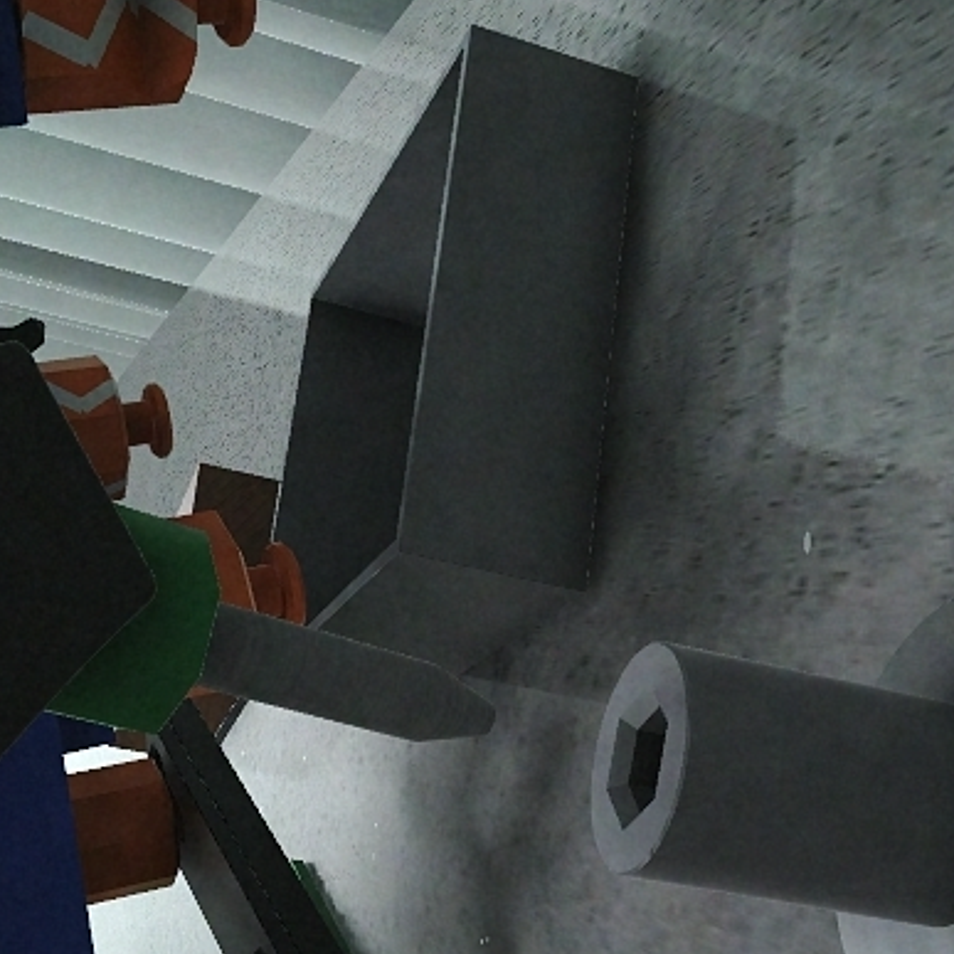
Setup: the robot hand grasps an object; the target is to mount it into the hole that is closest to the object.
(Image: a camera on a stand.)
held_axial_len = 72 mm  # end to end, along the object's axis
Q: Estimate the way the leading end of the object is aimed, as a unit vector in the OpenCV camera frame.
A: [0.76, 0.26, 0.60]

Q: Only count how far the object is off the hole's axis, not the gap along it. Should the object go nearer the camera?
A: No

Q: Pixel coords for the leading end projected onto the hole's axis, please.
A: (479,727)

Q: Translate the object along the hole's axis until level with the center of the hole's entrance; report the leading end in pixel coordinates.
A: (645,749)

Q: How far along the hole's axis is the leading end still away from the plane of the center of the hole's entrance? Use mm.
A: 15.5 mm

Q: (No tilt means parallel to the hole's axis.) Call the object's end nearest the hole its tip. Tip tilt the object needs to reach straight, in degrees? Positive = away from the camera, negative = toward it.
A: -18°

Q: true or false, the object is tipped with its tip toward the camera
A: false

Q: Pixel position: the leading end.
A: (486,719)

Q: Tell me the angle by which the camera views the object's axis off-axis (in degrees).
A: 54

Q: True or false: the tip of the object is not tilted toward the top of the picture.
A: True

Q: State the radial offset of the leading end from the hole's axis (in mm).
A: 1.9
